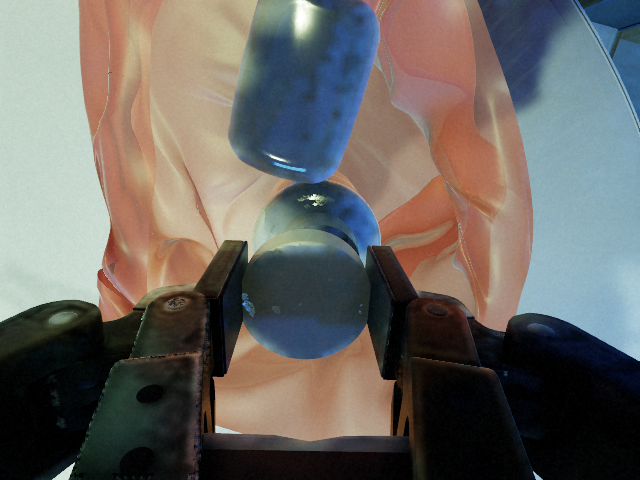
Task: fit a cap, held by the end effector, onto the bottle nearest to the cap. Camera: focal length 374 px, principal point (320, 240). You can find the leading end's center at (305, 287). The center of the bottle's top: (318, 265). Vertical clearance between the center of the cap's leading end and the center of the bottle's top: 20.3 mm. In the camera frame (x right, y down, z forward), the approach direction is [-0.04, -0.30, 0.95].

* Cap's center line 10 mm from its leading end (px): (305, 302)
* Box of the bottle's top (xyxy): [276, 224, 360, 303]
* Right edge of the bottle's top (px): (360, 263)
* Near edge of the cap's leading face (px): (302, 228)
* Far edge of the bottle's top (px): (320, 303)
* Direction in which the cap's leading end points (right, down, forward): [-0.03, -0.35, 0.94]
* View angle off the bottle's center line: 21°
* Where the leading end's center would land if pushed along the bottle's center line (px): (305, 264)
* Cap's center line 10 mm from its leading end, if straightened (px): (305, 301)
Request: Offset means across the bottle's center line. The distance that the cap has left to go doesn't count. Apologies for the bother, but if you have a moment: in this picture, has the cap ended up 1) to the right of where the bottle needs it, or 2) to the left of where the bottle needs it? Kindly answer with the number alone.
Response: 2
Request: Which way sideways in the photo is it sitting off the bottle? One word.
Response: left
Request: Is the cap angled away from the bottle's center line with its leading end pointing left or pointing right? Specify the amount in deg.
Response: 0°
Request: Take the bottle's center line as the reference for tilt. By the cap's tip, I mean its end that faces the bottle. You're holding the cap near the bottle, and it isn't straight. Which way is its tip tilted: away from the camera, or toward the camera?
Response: toward
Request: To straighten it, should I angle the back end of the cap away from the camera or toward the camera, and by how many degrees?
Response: Toward the camera, 3 degrees
